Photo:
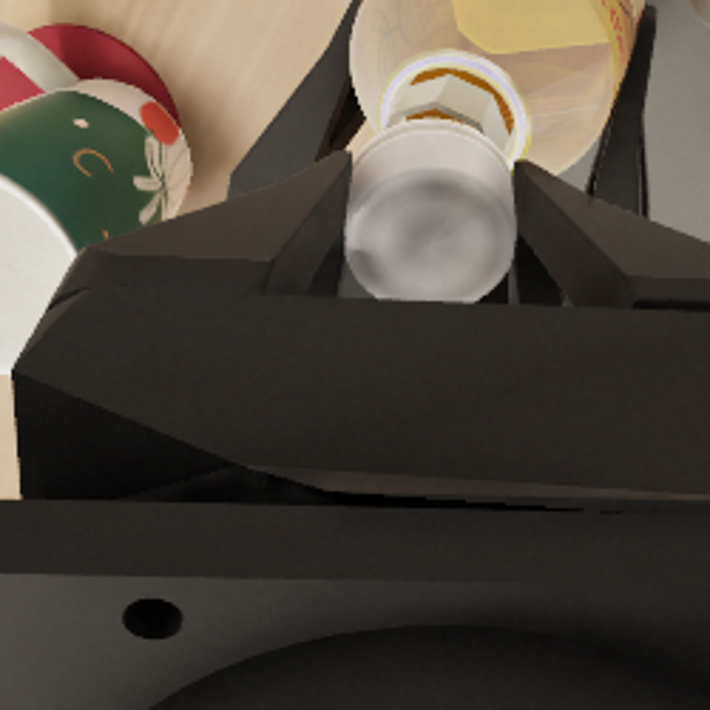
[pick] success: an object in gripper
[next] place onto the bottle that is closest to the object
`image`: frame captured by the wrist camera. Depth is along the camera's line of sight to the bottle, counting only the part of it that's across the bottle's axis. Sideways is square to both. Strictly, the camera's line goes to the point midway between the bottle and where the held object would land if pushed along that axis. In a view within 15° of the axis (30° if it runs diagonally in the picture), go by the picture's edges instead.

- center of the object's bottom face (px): [430, 193]
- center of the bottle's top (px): [435, 158]
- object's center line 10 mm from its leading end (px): [430, 224]
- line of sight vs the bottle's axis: 32°
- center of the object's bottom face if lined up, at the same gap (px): [418, 191]
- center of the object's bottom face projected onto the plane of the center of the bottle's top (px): [446, 161]
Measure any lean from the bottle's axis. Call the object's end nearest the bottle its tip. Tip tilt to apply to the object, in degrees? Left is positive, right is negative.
-13°
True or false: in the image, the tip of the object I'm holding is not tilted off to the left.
False
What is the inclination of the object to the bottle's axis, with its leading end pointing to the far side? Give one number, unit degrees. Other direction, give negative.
7
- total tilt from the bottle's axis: 15°
